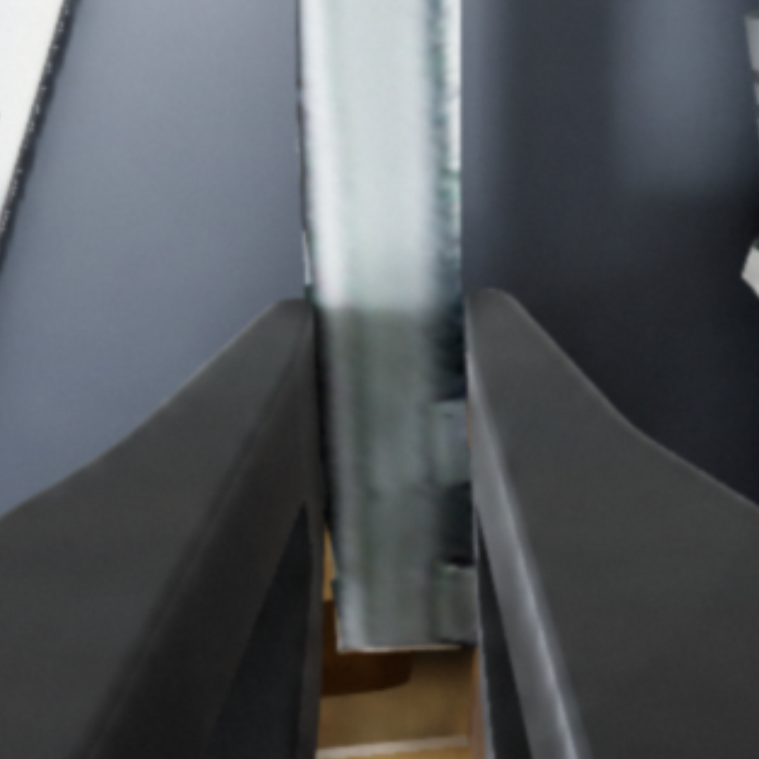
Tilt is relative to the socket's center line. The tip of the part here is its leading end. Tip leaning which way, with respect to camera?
Away from the camera.
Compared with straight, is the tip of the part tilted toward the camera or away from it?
The tip is tilted 5.0° away from the camera.
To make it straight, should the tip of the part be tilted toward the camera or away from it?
The tip should be tilted 5.0° toward the camera.
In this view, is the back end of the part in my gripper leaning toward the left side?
No
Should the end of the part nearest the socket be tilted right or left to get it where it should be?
right
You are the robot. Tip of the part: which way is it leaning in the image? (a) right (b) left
b
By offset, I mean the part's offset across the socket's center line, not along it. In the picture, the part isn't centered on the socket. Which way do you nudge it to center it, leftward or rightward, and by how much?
Leftward, 5.7 mm
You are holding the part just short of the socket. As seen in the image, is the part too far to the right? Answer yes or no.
Yes
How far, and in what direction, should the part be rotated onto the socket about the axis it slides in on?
5.6 degrees clockwise
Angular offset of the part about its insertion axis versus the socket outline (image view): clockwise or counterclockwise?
counterclockwise
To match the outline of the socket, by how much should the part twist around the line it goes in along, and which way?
Clockwise, 5.6°.
